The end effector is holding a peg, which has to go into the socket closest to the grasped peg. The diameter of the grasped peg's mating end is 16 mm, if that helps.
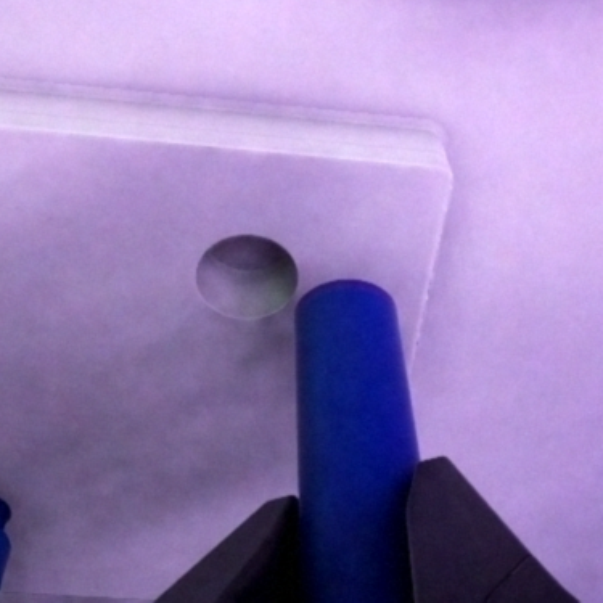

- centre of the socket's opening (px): (246, 278)
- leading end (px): (345, 314)
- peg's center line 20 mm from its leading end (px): (355, 425)
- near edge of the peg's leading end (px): (345, 276)
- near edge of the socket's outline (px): (244, 235)
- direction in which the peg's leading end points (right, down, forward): [-0.03, -0.54, 0.84]
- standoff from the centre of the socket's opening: 12.6 mm
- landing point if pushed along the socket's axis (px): (340, 265)
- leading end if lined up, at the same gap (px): (244, 328)
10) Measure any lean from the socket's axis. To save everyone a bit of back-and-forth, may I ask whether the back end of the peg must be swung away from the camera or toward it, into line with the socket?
Toward
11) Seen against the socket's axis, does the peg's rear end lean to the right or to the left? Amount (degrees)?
0°
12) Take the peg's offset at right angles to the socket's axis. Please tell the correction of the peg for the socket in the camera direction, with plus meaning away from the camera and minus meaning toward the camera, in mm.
+2.0 mm
